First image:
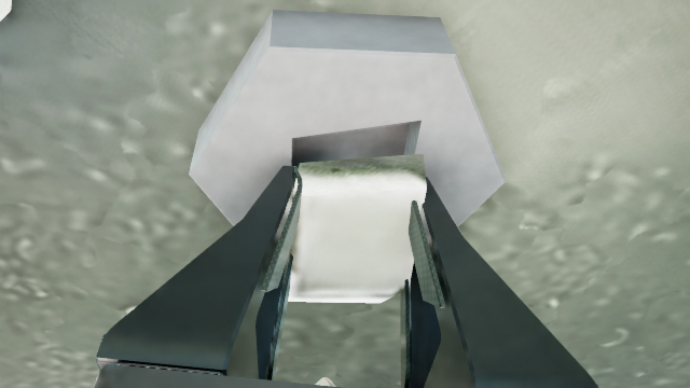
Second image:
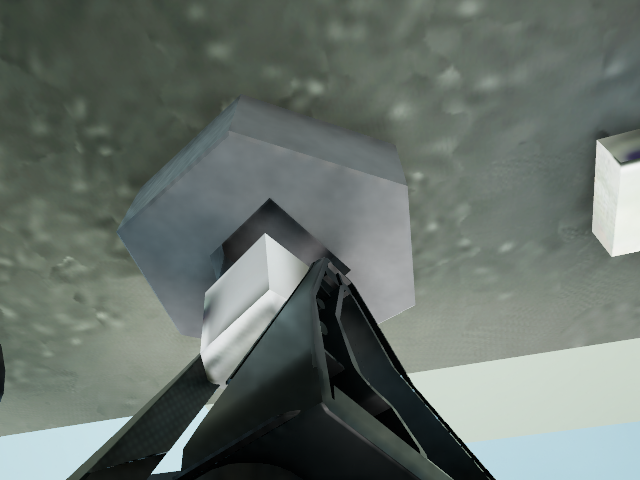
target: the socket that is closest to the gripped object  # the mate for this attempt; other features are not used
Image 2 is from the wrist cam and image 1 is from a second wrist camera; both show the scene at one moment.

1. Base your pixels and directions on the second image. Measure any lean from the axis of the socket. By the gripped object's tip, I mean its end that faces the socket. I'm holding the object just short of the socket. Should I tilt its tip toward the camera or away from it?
Toward the camera.
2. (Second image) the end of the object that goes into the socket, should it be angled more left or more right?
right
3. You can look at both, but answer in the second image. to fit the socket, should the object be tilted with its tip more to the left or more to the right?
right
